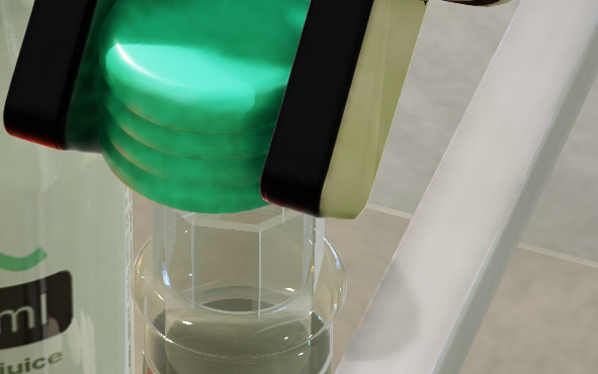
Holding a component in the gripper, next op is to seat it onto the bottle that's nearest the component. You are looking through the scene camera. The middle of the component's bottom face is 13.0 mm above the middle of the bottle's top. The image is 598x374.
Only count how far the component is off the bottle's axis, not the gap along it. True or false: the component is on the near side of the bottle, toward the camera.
True

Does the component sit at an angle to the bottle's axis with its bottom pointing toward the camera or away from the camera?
Away

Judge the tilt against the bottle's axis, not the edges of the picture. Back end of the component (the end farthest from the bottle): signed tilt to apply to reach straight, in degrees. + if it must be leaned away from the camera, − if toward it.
2.2°

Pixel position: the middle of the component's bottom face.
(214, 143)

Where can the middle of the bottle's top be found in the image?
(239, 177)

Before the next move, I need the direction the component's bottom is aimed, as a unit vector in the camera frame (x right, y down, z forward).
[0.02, 0.74, 0.67]

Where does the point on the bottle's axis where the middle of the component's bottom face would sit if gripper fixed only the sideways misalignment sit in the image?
(240, 88)

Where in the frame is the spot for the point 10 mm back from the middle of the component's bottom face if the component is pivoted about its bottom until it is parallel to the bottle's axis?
(214, 71)

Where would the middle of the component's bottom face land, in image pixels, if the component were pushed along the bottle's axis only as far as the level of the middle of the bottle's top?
(214, 233)

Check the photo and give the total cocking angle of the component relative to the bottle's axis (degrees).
2.3

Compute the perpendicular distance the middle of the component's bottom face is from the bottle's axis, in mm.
10.7
